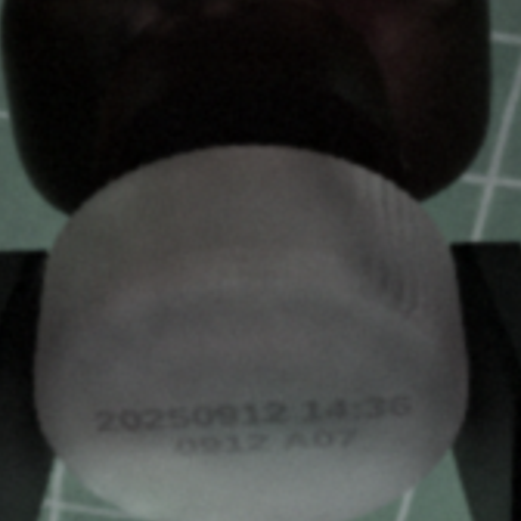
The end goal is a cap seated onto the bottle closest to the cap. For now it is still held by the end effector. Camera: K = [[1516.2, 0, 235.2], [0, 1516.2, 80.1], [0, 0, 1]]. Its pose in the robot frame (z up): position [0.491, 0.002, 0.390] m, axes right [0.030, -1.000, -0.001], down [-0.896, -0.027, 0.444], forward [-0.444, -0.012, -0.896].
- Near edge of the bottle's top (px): x=247, y=72
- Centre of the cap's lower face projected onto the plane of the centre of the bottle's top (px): x=248, y=243
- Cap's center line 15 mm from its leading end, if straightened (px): x=250, y=385
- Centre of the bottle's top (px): x=249, y=220
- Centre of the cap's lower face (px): x=249, y=293
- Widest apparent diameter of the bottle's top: 326 px
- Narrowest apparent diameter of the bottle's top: 278 px
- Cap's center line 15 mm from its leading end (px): x=251, y=414
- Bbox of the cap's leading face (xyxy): [43, 141, 455, 419]

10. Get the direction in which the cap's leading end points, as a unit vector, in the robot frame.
[0.24, 0.01, -0.97]

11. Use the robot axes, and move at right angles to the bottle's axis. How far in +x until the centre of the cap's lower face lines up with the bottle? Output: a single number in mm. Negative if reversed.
+3

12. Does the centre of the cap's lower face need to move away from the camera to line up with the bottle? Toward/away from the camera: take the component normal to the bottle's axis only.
No

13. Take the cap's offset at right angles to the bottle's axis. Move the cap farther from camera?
No
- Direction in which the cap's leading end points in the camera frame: [-0.01, -0.65, 0.76]

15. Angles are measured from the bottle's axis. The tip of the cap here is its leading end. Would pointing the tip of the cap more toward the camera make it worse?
Yes

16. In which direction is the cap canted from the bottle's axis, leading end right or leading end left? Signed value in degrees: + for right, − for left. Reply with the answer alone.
0
